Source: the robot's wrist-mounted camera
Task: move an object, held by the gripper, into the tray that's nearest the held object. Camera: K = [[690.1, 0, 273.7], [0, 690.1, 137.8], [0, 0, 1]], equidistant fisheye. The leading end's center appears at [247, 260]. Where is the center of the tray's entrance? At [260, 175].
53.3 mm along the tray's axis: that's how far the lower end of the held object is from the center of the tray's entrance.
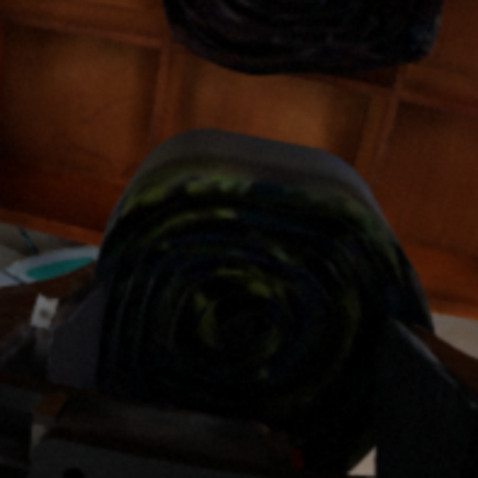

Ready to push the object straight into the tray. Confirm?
No. Tilt the object's back end 3° to the left and 11° away from the viewer, pivoting on its leading end. Shift the object 1.0 mm to the left and 4.8 mm toward the viewer. Then guide it straight in.
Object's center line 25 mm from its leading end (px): [247, 292]
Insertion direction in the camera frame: [0.06, -0.37, 0.93]
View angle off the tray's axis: 25°
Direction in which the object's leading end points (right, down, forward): [-0.03, -0.20, 0.98]
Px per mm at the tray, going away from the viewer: 2.4
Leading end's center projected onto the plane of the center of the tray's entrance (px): [260, 186]
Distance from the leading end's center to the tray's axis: 4.9 mm
